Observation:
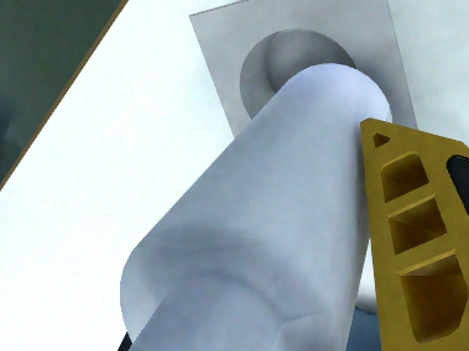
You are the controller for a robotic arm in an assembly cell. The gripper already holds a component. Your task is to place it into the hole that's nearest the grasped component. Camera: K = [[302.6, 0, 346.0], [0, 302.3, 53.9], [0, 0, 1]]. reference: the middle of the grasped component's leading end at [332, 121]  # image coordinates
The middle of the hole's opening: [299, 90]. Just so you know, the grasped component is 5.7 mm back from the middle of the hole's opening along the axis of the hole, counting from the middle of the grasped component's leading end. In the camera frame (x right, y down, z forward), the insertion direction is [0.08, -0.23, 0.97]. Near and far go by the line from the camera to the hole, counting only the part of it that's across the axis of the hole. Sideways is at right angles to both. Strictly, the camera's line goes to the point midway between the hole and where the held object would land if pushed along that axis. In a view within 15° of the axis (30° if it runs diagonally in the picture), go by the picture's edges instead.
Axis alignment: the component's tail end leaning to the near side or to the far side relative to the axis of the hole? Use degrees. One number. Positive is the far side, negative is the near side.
-1
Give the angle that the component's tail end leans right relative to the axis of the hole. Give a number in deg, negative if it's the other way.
-5
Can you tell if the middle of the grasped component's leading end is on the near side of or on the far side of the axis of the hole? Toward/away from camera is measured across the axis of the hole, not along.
Far side
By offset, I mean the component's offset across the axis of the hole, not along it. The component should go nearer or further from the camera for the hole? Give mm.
Nearer, 5.6 mm.
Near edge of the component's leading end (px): [357, 69]
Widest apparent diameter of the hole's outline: 124 px
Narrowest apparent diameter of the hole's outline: 114 px
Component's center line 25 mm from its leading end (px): [319, 145]
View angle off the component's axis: 25°
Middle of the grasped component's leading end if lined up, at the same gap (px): [296, 94]
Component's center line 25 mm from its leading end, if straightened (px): [324, 149]
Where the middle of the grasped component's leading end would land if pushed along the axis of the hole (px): [333, 116]
